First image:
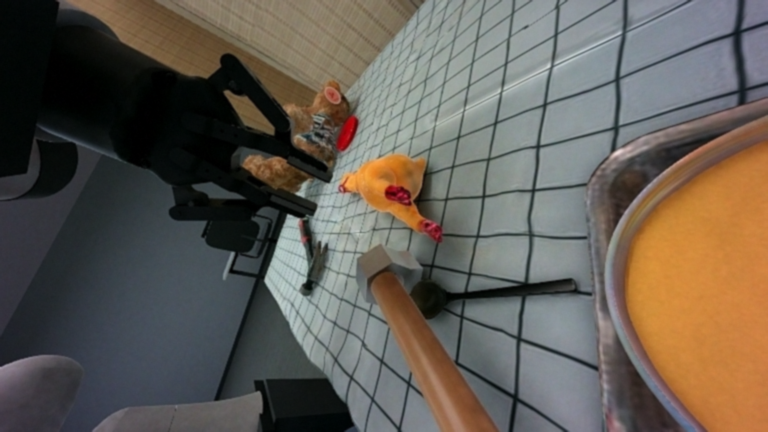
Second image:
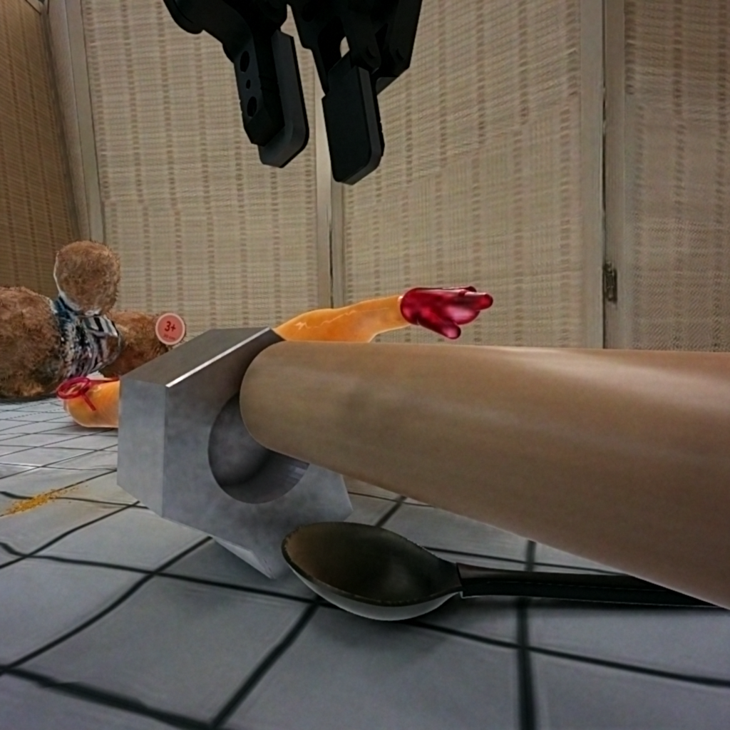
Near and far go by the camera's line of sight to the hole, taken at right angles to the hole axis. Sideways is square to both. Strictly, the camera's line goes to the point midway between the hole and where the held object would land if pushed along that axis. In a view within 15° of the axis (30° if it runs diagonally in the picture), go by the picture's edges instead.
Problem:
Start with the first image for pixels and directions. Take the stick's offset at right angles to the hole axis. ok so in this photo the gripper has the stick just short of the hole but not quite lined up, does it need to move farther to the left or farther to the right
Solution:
farther to the right
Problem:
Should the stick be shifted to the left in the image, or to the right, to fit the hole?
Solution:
It should be shifted to the right.
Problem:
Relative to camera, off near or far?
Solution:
Near
